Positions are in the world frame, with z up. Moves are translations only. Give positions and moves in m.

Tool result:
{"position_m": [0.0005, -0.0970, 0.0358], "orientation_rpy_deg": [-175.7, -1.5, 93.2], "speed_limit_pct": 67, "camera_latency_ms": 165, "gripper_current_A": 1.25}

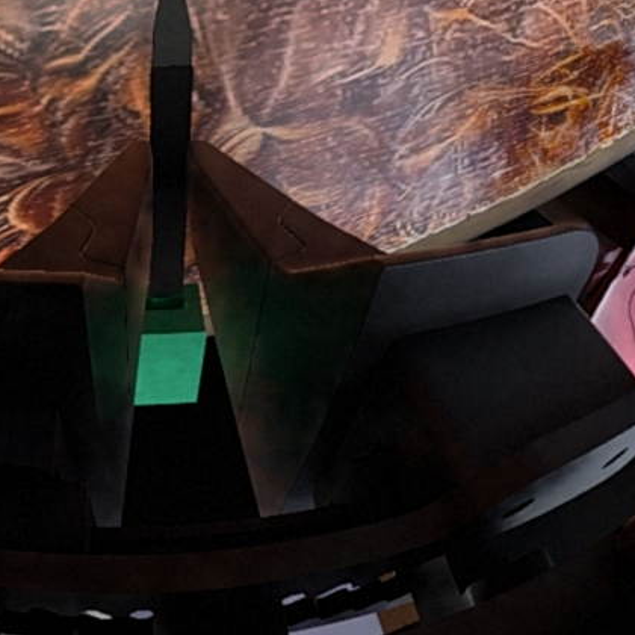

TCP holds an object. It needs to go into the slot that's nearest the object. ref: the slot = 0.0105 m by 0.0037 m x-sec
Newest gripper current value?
1.25 A
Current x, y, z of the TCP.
[0.0005, -0.0970, 0.0358]
